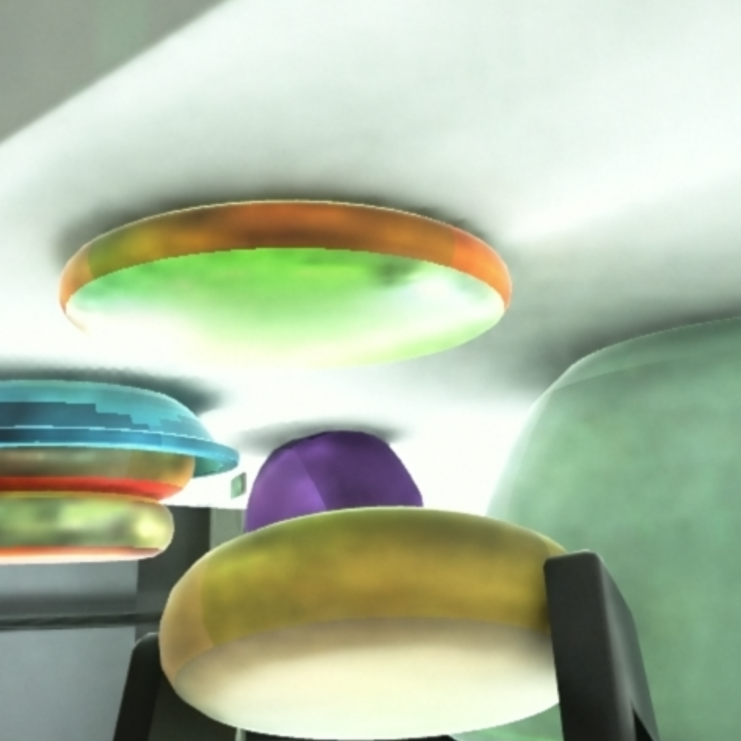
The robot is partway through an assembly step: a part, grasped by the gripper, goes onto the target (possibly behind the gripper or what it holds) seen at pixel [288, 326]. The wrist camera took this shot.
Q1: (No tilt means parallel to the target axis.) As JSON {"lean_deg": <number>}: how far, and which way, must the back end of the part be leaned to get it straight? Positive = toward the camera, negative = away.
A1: {"lean_deg": -20.2}
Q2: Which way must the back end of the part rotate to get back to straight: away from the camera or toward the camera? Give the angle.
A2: Away from the camera, 20.2°
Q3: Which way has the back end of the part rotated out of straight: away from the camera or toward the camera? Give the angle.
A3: Toward the camera, 20.2°
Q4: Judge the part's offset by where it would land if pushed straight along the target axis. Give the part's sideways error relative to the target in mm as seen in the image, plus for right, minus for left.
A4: +13.5 mm
